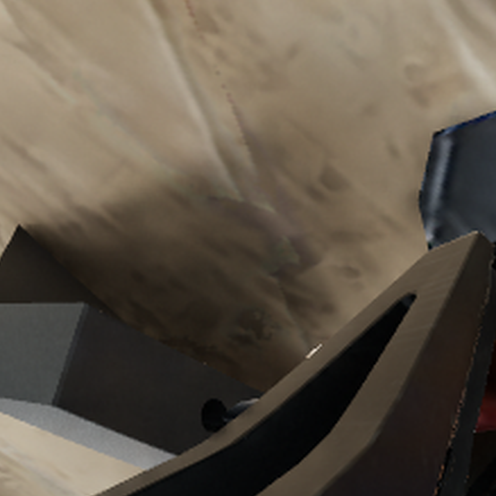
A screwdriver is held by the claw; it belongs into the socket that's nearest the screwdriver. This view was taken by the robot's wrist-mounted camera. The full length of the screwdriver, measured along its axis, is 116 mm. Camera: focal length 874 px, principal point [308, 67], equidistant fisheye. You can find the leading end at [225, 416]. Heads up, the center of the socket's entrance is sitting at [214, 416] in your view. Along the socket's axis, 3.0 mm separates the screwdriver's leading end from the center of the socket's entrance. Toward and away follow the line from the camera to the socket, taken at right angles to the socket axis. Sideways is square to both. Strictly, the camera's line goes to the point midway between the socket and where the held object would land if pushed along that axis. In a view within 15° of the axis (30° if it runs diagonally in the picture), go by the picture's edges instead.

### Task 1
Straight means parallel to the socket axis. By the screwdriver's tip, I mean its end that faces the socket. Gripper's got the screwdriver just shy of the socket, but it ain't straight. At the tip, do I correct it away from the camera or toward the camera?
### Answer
Toward
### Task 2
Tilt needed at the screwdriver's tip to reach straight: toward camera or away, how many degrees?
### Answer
Toward, 20°
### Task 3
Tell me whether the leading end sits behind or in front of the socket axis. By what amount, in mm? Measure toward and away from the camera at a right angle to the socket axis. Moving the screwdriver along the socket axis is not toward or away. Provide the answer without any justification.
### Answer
0 mm
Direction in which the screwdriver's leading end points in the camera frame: [-0.50, 0.41, 0.76]
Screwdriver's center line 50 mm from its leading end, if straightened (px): [448, 427]
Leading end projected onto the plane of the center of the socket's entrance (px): [214, 415]
